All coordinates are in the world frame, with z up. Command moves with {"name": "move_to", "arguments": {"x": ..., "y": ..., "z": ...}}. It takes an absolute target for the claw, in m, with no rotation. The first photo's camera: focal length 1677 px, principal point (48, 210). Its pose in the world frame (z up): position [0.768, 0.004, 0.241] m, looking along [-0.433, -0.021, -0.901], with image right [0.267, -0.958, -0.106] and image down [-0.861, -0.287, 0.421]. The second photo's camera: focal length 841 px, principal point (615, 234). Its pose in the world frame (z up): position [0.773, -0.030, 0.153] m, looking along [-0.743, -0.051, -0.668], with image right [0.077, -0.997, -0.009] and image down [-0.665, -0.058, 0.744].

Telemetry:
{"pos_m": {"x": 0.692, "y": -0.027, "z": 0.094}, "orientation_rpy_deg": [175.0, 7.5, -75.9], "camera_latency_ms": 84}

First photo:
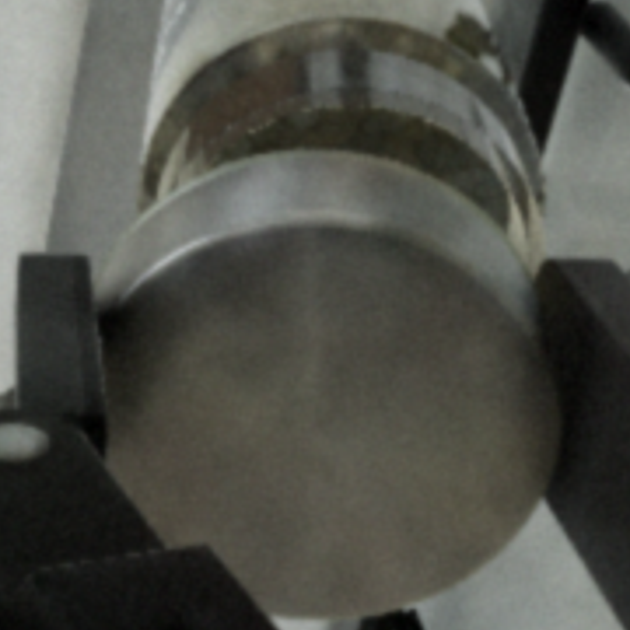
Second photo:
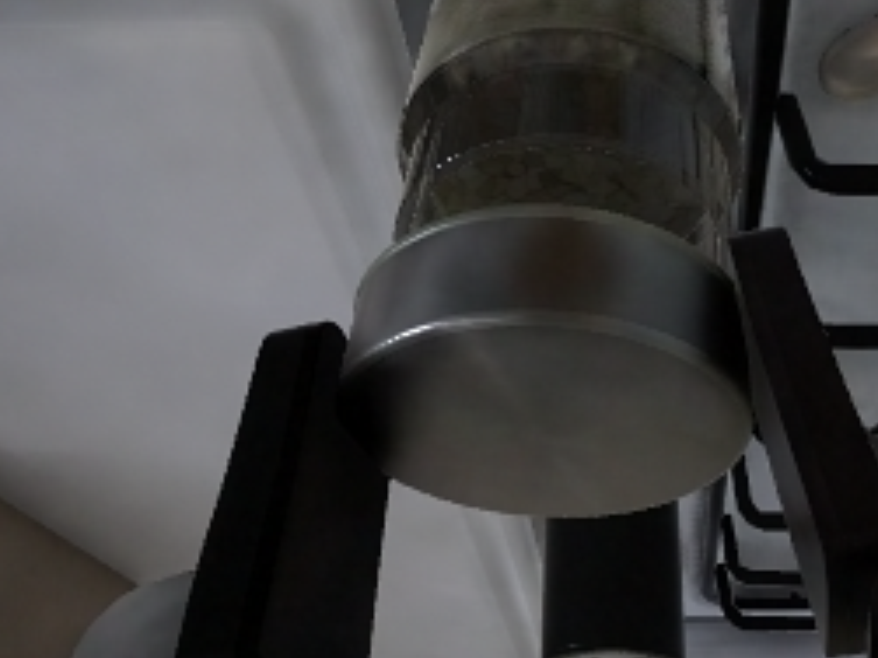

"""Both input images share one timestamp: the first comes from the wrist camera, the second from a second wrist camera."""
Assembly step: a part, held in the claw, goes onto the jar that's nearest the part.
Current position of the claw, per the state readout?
{"x": 0.692, "y": -0.027, "z": 0.094}
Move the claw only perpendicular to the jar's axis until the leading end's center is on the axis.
{"name": "move_to", "arguments": {"x": 0.700, "y": -0.028, "z": 0.094}}
